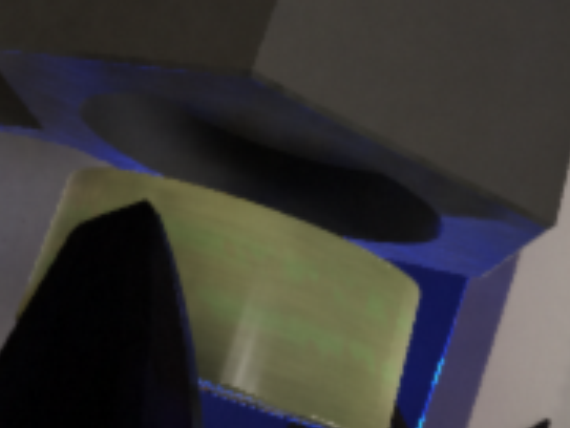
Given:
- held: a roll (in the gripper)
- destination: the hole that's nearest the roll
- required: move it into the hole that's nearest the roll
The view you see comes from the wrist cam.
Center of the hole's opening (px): (257, 175)
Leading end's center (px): (243, 238)
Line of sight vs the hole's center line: 77.5 deg
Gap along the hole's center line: 9.3 mm
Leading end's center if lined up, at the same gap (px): (234, 243)
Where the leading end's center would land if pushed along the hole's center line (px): (267, 167)
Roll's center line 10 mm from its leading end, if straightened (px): (215, 318)
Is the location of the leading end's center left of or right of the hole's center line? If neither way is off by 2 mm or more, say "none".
none
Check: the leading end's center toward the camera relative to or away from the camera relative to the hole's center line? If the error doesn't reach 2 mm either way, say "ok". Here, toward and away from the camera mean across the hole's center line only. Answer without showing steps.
Toward
